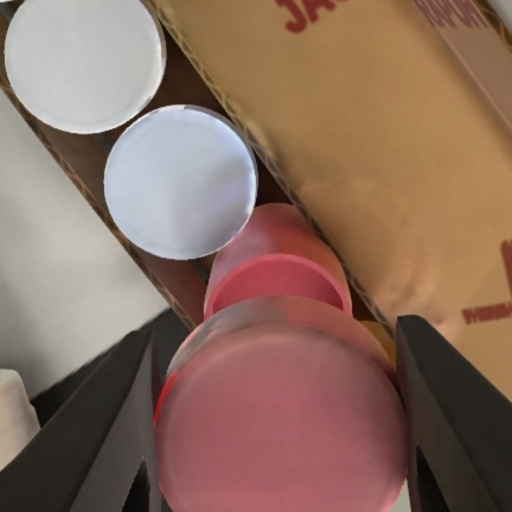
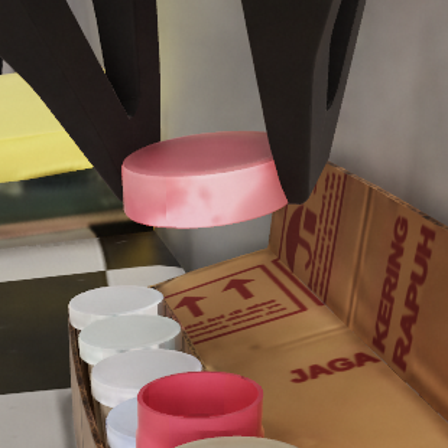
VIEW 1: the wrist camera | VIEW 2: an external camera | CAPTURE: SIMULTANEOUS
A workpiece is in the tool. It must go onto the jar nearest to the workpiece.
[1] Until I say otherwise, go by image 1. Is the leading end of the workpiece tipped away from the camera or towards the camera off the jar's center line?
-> towards
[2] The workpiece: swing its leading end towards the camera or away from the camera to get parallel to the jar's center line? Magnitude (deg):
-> away, 3°
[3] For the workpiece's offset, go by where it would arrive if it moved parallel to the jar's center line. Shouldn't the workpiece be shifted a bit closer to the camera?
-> No
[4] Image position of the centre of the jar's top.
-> (278, 328)
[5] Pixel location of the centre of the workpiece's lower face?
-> (280, 411)
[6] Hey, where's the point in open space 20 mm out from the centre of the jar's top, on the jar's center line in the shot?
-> (279, 375)
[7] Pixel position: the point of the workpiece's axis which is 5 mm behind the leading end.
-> (281, 431)
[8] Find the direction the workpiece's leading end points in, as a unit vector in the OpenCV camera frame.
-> [-0.01, -0.11, 0.99]
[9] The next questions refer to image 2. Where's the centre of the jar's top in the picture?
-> (199, 394)
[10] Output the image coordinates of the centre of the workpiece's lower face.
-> (207, 202)
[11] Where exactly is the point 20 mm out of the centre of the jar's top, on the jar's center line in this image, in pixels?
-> (200, 297)
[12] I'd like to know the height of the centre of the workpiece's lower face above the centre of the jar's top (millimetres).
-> 37.2 mm
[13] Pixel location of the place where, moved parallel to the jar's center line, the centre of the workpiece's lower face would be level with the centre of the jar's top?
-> (204, 389)
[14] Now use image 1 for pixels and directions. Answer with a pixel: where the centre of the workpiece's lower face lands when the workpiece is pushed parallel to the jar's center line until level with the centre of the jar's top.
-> (278, 314)
